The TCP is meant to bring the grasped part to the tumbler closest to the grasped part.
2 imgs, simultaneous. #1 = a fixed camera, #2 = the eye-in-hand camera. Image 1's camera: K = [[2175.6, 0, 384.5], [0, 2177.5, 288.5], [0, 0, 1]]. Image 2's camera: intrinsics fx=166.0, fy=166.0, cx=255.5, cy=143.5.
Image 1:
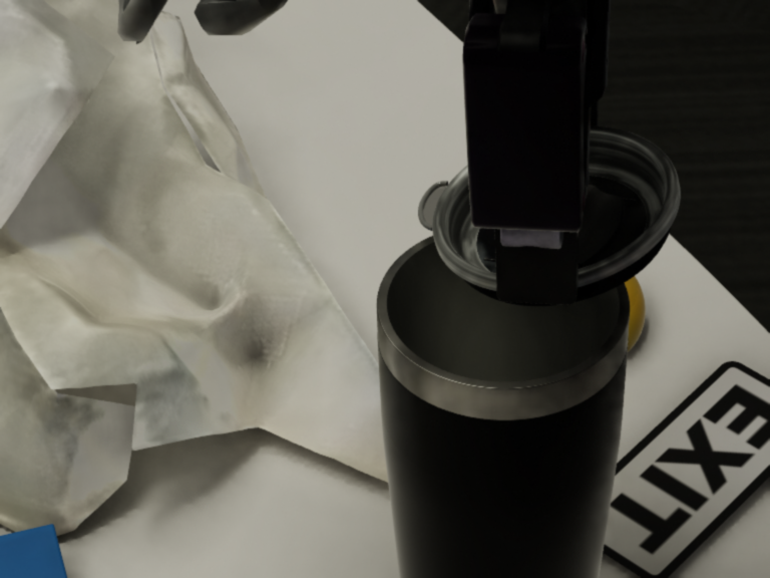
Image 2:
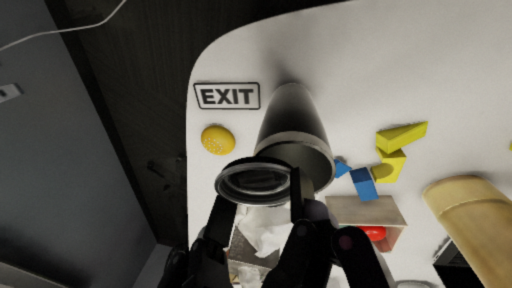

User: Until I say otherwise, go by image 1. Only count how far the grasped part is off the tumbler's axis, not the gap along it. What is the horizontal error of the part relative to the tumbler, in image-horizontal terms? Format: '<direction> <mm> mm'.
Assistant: right 16.2 mm

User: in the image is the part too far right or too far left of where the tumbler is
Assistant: too far right

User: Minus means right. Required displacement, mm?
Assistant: 16.2 mm

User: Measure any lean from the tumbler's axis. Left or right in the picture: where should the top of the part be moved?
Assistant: Right

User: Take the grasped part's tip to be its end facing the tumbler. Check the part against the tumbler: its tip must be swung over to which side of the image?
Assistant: Left

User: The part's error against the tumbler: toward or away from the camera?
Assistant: Away

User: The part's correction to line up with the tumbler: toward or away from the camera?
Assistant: Toward
